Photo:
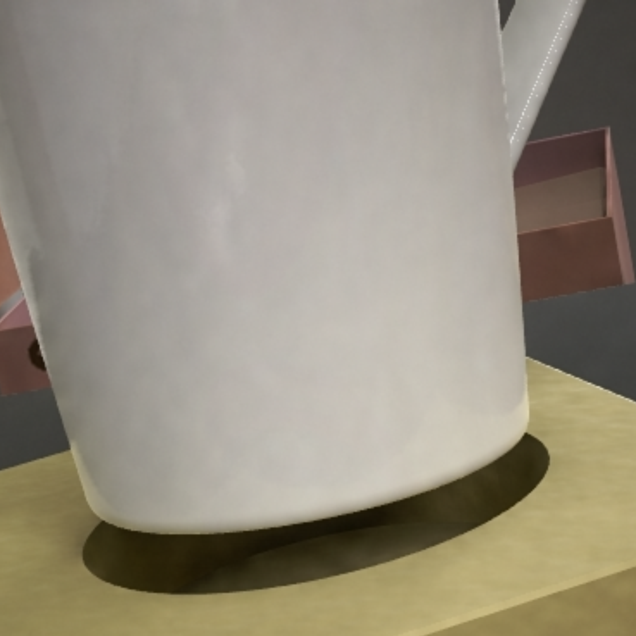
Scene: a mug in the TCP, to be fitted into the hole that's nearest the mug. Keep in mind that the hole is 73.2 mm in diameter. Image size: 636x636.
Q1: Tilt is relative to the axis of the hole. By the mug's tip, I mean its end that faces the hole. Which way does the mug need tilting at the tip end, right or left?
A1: Right
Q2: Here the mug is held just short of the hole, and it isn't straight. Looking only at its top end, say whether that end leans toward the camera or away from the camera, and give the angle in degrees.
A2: Away from the camera, 3°
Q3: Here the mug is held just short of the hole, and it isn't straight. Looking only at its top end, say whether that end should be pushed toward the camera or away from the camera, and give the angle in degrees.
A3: Toward the camera, 3°
